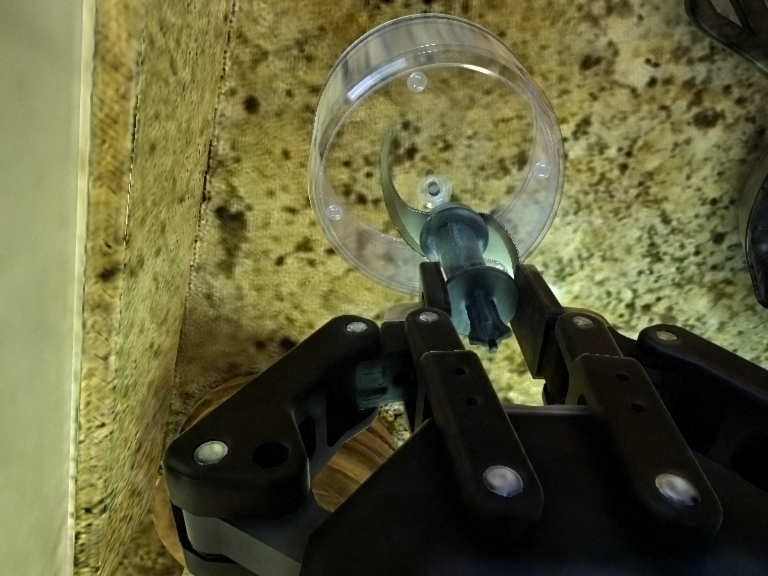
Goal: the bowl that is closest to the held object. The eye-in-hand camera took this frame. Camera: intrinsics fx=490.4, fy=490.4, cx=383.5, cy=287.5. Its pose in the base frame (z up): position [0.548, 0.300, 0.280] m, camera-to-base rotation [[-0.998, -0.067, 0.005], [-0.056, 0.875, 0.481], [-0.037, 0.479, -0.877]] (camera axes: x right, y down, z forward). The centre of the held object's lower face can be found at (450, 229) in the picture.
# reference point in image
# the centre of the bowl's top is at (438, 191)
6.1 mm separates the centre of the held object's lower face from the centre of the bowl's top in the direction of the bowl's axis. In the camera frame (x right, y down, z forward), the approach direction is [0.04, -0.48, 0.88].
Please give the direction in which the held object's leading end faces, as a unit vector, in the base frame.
[0.07, -0.07, -1.00]

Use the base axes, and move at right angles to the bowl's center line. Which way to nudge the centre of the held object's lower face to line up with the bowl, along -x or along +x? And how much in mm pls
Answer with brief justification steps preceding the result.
Move right ≈ -2.1 mm, along [-0.95, -0.30, 0.00]
Move farther from the camera ≈ -15.5 mm, along [-0.30, 0.95, 0.00]
x: -2.1 × -0.95 + -15.5 × -0.3 = 6.6 mm
=> +x, 6.6 mm

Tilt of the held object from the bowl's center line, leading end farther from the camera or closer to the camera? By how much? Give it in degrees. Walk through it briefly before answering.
If it were straight, the held object would be seen about 22° from end-on
It's seen about 28° from end-on
Its rear end leans 28 - 22 = 6° farther from the camera, so its leading end points closer to the camera
=> Closer, 6 deg

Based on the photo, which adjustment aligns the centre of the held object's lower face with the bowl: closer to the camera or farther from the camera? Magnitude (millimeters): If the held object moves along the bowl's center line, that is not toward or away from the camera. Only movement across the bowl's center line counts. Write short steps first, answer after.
Leading end at (450, 229), bowl at (438, 191)
Gap along the axis ≈ 6.1 mm
Pushed straight on, it lands at (449, 224)
Its miss has a component of 34.1 px farther from the camera
Scale that way ≈ 2.19 px/mm
Offset = 34.1 / 2.19 = 15.6 mm
=> Closer, 15.6 mm

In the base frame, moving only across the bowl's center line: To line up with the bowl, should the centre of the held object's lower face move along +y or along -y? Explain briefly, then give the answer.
Move right ≈ -2.1 mm, along [-0.95, -0.30, 0.00]
Move farther from the camera ≈ -15.5 mm, along [-0.30, 0.95, 0.00]
y: -2.1 × -0.3 + -15.5 × 0.95 = -14.1 mm
=> -y

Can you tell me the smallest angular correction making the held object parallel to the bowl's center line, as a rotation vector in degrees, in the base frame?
[4, 4, 0]
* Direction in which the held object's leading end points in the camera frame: [-0.03, -0.54, 0.84]
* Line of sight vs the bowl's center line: 18 deg
